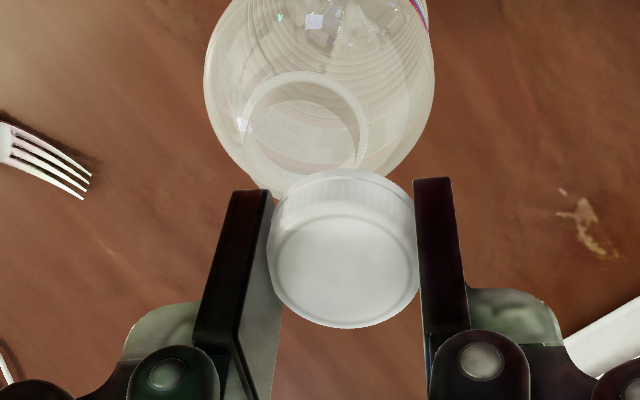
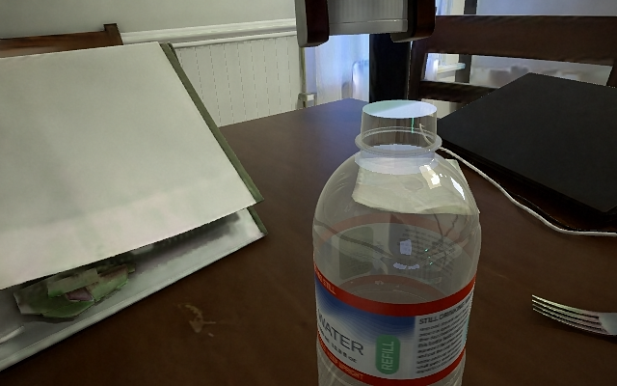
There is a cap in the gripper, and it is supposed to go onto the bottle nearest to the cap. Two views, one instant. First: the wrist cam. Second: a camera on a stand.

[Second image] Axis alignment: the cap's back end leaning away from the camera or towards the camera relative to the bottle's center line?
Away

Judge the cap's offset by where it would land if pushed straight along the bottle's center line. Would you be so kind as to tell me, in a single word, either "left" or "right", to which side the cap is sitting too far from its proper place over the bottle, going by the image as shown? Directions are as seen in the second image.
left

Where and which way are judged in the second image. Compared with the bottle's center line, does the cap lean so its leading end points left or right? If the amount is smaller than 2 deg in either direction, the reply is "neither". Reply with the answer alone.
neither

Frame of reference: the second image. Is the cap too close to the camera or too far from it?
Too far

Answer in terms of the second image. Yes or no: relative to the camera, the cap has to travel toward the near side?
Yes

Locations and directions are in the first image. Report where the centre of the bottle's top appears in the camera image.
x=298, y=154

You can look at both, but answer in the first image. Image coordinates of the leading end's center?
x=346, y=234

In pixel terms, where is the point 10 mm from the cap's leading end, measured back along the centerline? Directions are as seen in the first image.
x=343, y=266

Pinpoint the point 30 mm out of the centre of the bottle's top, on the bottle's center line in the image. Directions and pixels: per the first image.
x=278, y=222

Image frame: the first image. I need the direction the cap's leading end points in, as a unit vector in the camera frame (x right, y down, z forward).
[0.09, -0.53, 0.84]

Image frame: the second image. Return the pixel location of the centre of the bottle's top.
x=399, y=108

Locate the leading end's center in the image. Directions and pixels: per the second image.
x=361, y=33

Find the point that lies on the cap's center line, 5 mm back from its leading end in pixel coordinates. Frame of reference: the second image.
x=361, y=16

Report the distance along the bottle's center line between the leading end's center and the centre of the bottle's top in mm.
23.8 mm

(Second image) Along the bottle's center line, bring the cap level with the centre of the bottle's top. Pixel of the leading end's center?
x=361, y=106

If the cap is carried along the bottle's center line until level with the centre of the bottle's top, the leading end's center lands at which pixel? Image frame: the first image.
x=353, y=178

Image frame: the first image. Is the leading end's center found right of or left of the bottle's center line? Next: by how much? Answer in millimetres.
Right, 12.7 mm

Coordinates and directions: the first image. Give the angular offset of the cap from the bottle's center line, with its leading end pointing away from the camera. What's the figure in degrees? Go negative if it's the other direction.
-4

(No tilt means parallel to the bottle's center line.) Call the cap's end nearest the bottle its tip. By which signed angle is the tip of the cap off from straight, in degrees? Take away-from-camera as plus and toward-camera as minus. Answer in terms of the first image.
-4°
